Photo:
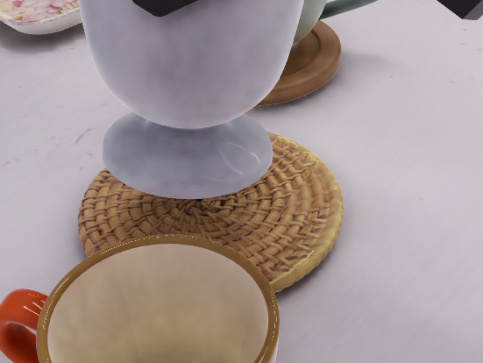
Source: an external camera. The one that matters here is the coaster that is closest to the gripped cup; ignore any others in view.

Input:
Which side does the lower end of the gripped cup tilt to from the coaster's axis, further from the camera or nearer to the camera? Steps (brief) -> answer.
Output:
Lower end at [187, 149]
50 mm back along its center line: [189, 28]
If it were straight, that would be at [174, 33]
The difference has a component of 5.3 px further from the camera
At about 1.38 px/mm, that's 5.3 / 1.38 = 3.8 mm
Its rear end leans asin(3.8 / 50) = 4° that way, so its lower end points nearer to the camera
So: nearer
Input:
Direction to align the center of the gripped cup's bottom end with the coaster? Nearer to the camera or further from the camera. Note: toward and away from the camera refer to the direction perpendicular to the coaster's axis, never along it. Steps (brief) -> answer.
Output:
Lower end at [187, 149], coaster at [209, 199]
Gap along the axis ≈ 31.4 mm
Pushed straight on, it lands at [194, 211]
Its miss has a component of 10.0 px nearer to the camera
Scale that way ≈ 1.59 px/mm
Offset = 10.0 / 1.59 = 6.3 mm
So: further
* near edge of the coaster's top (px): [220, 297]
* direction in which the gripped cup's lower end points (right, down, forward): [-0.03, 0.84, 0.54]
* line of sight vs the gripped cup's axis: 58°
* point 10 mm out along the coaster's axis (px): [208, 180]
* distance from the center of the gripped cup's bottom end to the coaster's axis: 9.3 mm
